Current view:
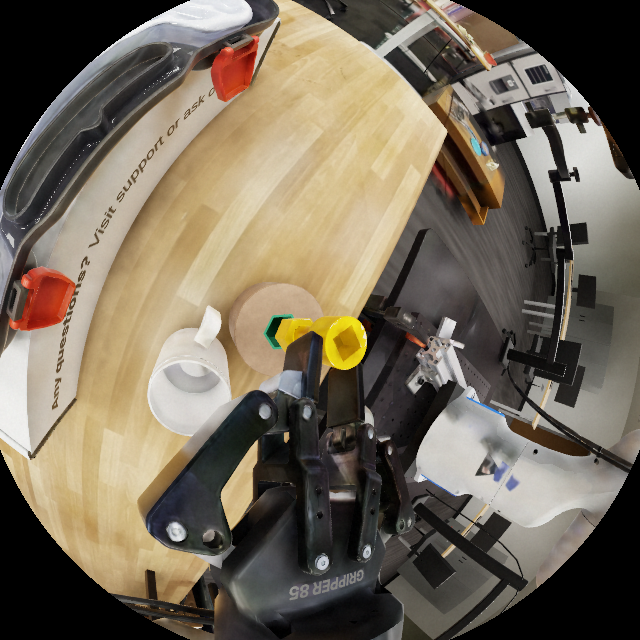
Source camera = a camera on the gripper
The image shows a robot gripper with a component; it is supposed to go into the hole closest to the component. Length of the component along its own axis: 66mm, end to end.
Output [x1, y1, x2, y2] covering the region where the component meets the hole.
[220, 250, 380, 410]
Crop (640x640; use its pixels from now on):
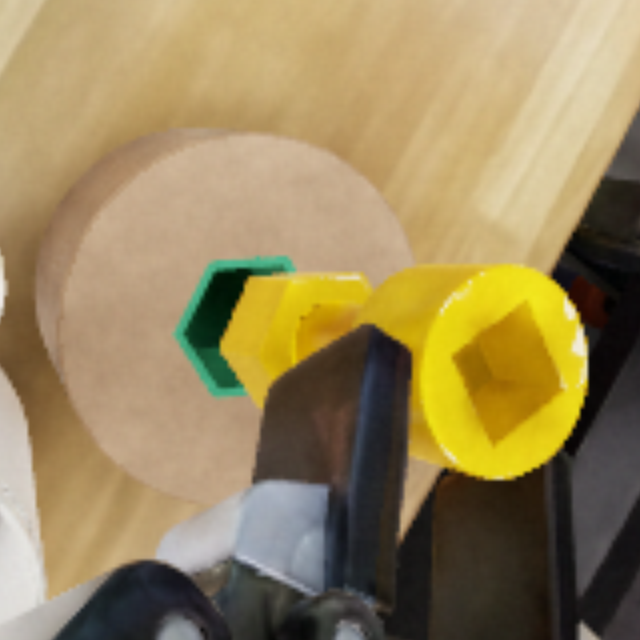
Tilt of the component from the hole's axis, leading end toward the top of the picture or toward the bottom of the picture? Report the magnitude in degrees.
8.0° down
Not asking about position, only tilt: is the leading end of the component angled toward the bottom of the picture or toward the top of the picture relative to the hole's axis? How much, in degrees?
8.0° down
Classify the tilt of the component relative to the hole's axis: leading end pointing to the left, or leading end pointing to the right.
Left
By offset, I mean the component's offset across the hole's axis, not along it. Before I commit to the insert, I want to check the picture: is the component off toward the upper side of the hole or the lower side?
It's off toward the upper side in the picture.
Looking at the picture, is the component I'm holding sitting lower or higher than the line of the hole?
higher
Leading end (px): [287, 340]
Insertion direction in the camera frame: [-0.45, -0.17, 0.88]
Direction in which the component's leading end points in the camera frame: [-0.54, -0.02, 0.84]
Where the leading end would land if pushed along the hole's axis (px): [246, 312]
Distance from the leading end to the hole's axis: 3.5 mm
